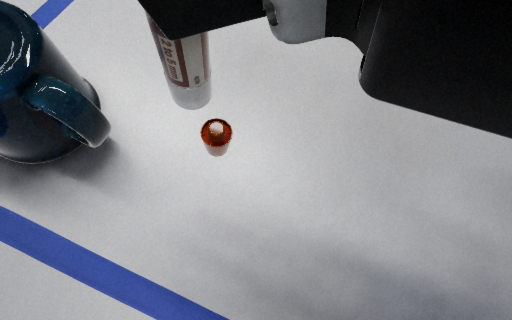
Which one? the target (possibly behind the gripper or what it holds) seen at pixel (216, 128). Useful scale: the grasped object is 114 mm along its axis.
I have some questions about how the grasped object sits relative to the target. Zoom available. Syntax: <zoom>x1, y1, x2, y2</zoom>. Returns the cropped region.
<zoom>120, 10, 280, 170</zoom>
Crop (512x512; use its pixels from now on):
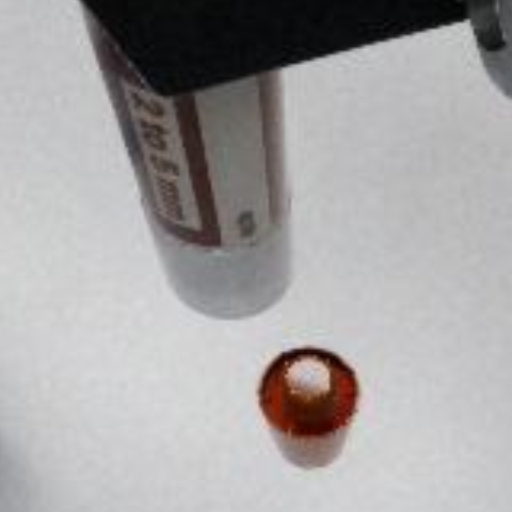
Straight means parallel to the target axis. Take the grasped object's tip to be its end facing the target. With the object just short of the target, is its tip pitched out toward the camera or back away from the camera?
Back away from the camera
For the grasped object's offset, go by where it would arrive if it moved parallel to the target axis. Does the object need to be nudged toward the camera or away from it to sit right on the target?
Toward it
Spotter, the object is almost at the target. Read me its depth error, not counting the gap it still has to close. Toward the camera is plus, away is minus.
-2.7 mm
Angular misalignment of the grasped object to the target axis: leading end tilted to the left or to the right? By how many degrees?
0 deg
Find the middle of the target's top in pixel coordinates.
(308, 378)
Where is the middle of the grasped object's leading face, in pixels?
(230, 263)
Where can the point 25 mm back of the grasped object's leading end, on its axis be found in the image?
(207, 140)
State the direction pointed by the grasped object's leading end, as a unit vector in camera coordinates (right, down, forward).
[-0.14, 0.29, 0.95]
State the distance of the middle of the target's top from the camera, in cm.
14.8 cm
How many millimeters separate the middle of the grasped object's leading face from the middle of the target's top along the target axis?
32.9 mm
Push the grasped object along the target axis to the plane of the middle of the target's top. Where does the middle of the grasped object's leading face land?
(249, 369)
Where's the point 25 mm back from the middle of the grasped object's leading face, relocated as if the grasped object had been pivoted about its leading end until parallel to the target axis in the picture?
(206, 134)
